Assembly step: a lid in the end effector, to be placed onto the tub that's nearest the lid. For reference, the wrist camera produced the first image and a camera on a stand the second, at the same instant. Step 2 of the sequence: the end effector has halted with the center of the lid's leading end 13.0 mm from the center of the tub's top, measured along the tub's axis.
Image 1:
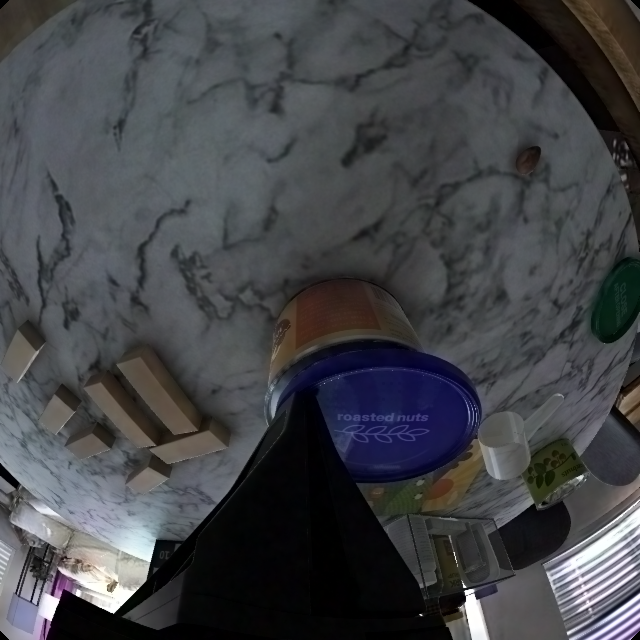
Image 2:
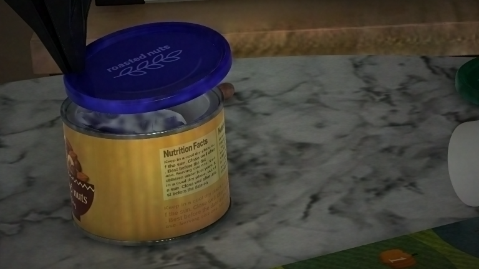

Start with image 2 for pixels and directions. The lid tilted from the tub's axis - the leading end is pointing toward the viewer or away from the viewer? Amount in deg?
Away, 7 deg
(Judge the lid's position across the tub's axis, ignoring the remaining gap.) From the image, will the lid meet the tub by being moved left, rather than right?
Yes
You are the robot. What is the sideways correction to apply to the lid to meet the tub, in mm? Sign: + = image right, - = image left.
-5 mm
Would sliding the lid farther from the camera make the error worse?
Yes
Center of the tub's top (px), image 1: (356, 413)
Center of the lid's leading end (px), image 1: (378, 426)
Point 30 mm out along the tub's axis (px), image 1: (366, 467)
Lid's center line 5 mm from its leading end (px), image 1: (379, 435)
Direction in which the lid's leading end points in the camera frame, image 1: [0.08, -0.56, 0.82]
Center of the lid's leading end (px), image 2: (148, 72)
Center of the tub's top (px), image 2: (142, 102)
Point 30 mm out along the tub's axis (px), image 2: (137, 47)
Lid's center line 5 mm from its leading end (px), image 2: (146, 63)
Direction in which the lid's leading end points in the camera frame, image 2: [0.15, 0.86, 0.49]
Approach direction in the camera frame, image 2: [0.06, 0.92, 0.39]
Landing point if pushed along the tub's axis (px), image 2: (150, 95)
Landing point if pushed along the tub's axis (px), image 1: (373, 404)
